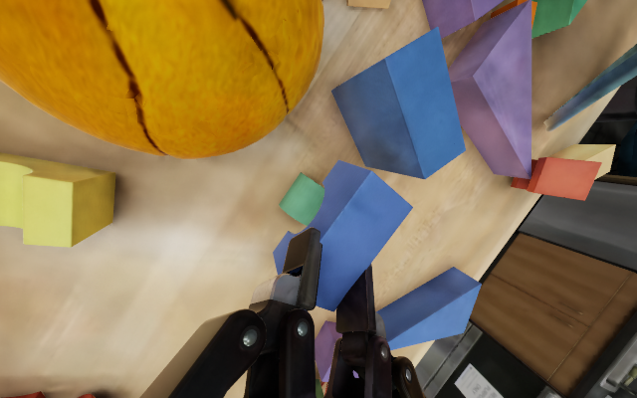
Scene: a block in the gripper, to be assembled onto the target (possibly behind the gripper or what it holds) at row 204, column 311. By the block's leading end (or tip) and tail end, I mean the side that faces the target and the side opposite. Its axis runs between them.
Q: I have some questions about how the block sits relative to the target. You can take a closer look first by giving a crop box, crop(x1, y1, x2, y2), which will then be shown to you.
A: crop(230, 110, 430, 310)
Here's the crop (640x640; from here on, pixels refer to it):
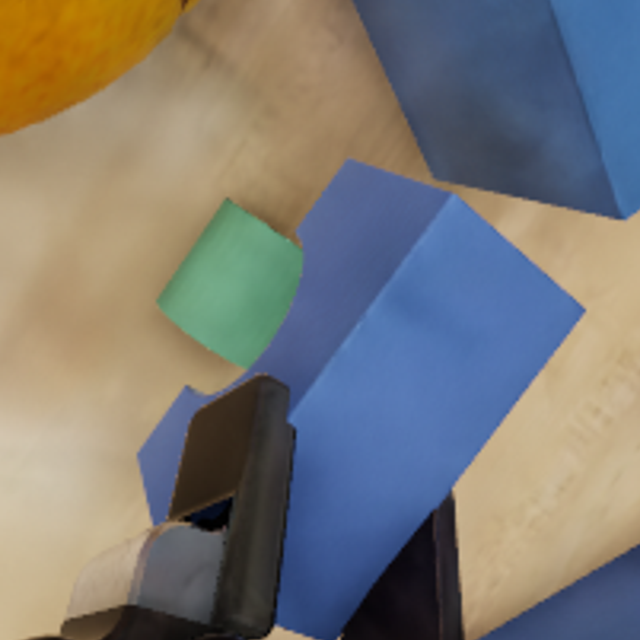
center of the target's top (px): [259, 302]
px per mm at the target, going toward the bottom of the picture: 3.6
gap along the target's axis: 34.4 mm
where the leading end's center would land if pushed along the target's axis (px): [260, 302]
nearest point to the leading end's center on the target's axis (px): [304, 347]
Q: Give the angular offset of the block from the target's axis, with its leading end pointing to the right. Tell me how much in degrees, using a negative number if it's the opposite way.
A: -1
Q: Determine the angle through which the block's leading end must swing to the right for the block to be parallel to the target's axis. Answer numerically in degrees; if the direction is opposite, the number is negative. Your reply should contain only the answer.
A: 1
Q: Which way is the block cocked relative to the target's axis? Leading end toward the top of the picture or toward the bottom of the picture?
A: up
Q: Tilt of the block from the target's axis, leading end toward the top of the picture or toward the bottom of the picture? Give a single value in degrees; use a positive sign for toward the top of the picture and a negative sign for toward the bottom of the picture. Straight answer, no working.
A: 3
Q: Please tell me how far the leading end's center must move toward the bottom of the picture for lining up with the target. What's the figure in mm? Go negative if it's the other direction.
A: -0.1
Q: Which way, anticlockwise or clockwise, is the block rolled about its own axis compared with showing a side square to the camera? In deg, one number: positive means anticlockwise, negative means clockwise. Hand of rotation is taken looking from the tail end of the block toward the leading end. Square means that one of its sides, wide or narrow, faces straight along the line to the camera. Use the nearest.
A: 15
